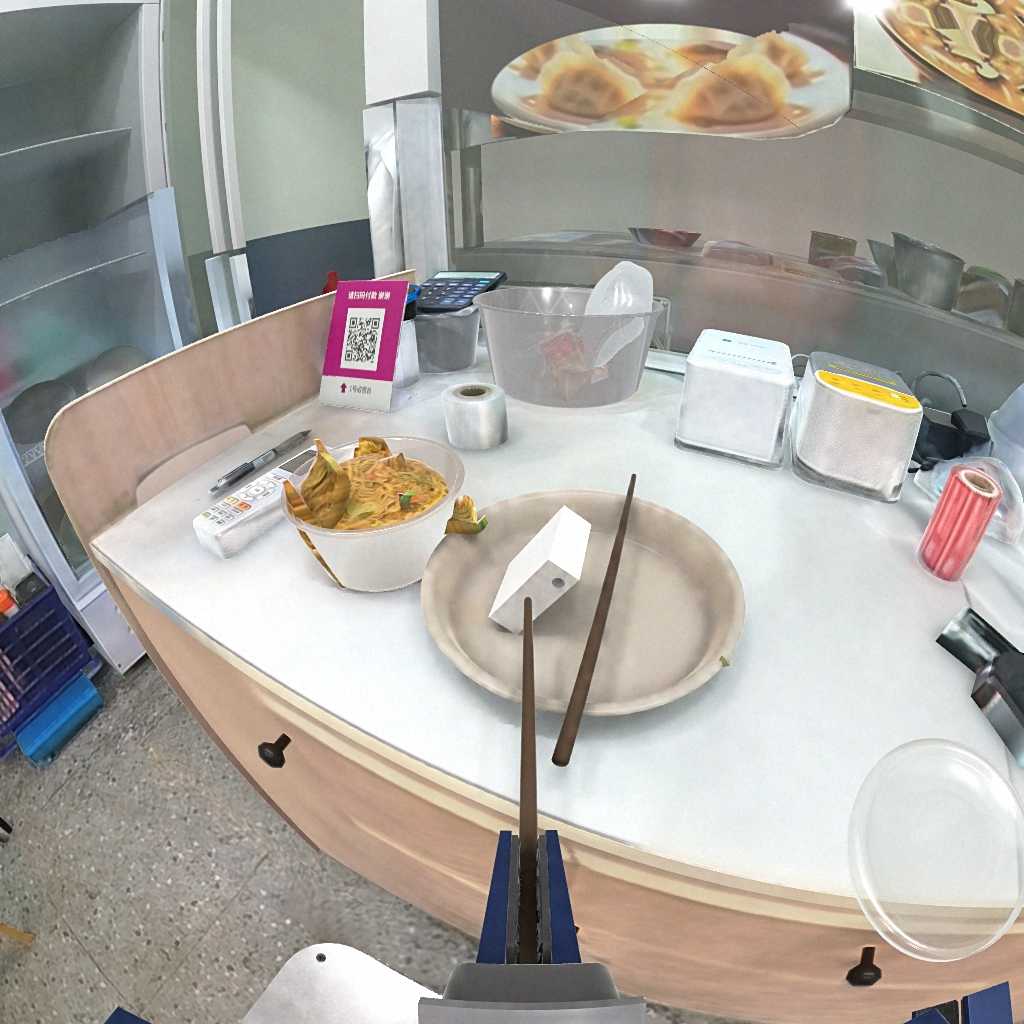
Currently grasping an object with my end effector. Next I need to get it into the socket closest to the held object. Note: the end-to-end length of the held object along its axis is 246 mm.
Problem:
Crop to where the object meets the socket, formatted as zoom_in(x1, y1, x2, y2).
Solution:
zoom_in(490, 540, 600, 650)
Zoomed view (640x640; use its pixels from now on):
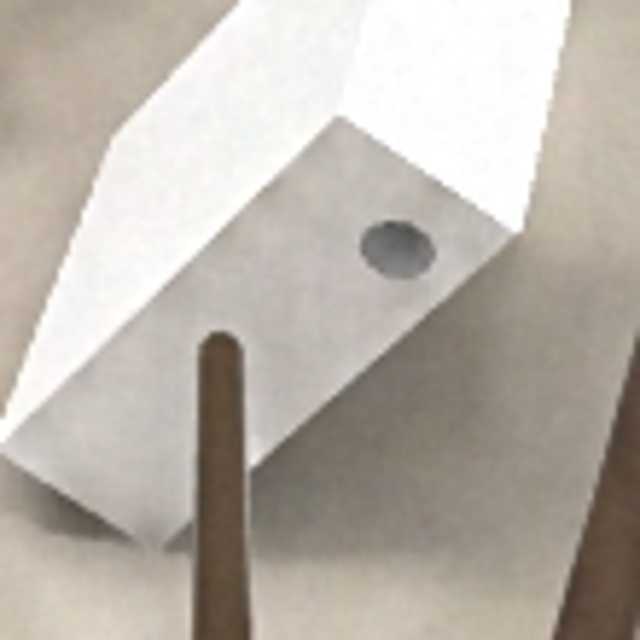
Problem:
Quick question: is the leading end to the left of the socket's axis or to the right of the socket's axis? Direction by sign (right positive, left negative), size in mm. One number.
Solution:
-12.9
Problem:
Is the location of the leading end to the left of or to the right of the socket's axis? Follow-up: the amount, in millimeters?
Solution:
12.9 mm left
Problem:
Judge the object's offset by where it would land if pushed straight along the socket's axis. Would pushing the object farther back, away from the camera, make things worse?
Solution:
Yes
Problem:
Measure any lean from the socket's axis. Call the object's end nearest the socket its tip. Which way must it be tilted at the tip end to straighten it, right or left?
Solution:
right
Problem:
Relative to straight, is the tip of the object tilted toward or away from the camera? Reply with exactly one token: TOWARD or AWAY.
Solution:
AWAY
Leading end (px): (220, 339)
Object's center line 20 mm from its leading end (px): (221, 505)
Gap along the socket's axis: 12.6 mm
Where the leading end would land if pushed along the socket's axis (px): (251, 245)
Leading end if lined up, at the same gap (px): (372, 346)
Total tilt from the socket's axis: 13°
